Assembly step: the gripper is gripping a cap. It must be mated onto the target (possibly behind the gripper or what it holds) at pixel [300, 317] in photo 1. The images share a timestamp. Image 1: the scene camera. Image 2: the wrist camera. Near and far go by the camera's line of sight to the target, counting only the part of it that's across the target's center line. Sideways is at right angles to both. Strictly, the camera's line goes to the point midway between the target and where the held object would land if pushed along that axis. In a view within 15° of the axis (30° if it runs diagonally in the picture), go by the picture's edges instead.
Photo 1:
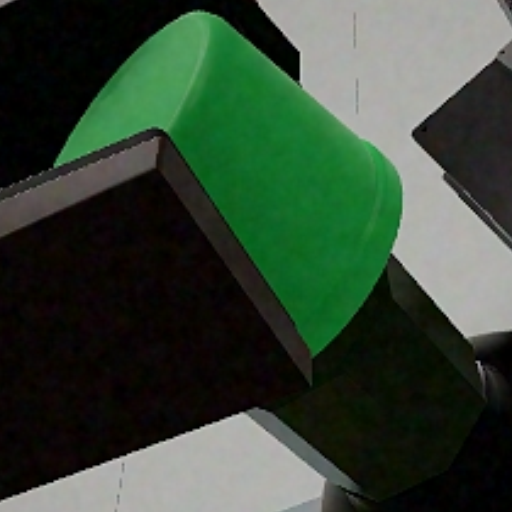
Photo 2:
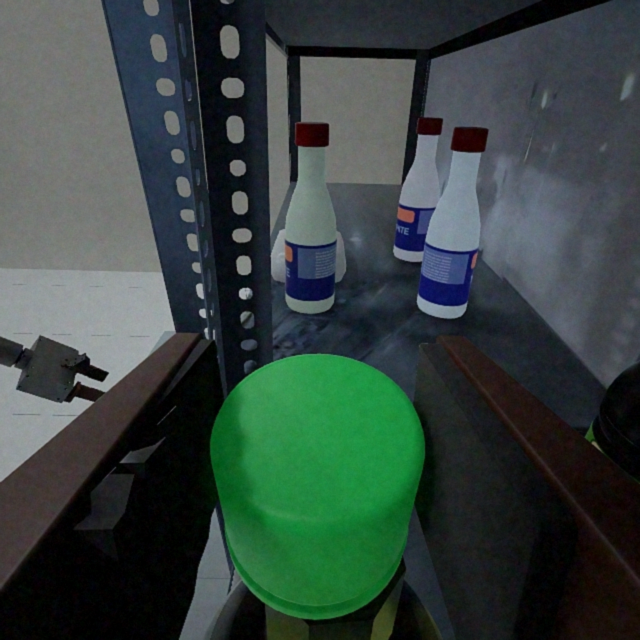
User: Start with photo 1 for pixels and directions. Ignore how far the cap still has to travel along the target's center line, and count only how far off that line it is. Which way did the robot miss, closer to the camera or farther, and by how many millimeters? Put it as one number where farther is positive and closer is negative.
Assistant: +1.0 mm
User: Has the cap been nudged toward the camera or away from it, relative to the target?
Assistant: Away from it
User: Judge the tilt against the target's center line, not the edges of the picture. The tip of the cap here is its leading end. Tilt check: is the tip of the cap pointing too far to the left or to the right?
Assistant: right
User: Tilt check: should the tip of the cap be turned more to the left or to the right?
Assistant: left
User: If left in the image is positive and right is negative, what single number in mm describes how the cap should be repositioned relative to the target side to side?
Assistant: +3.7 mm
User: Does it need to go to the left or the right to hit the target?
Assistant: left
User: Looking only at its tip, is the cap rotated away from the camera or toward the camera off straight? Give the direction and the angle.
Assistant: Toward the camera, 5°
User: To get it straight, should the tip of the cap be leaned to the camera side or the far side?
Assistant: Lean it 5° to the far side.
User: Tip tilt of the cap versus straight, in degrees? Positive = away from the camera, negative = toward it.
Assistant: -5°
